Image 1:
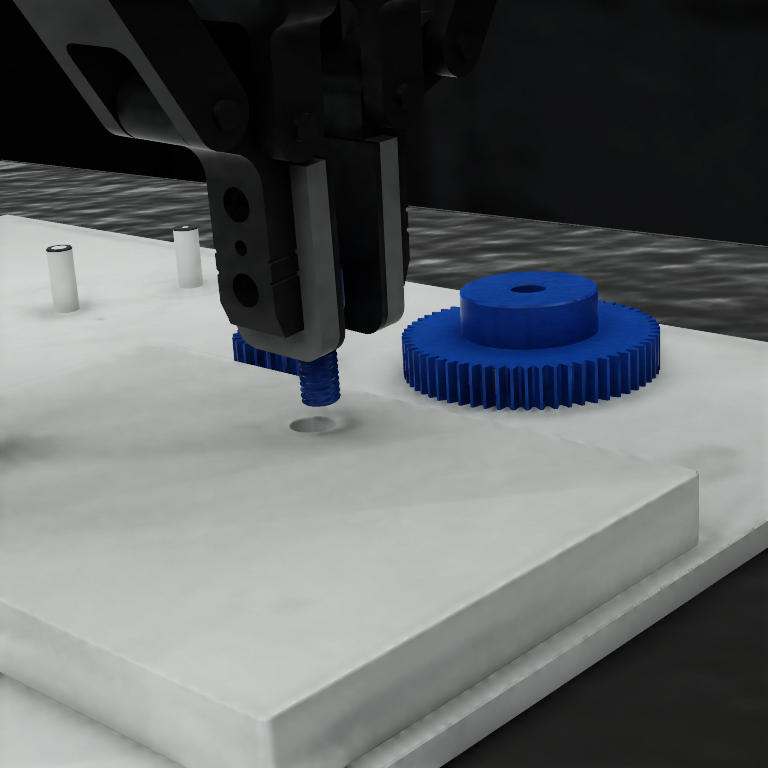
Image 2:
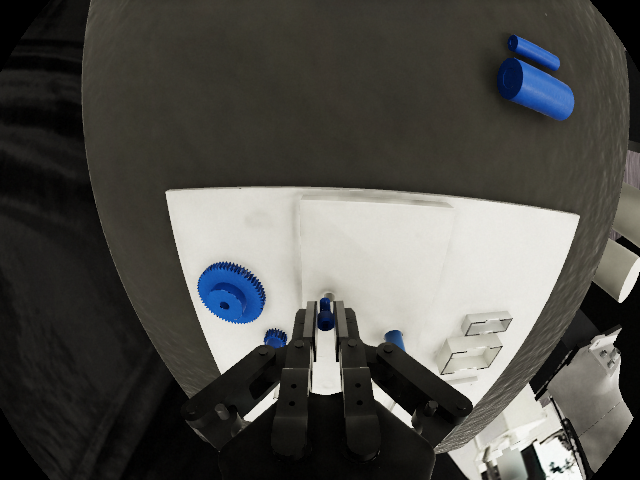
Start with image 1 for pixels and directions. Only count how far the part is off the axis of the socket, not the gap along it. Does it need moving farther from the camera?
No.

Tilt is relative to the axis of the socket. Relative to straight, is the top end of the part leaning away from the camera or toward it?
It leans 6 degrees toward the camera.

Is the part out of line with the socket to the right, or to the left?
right
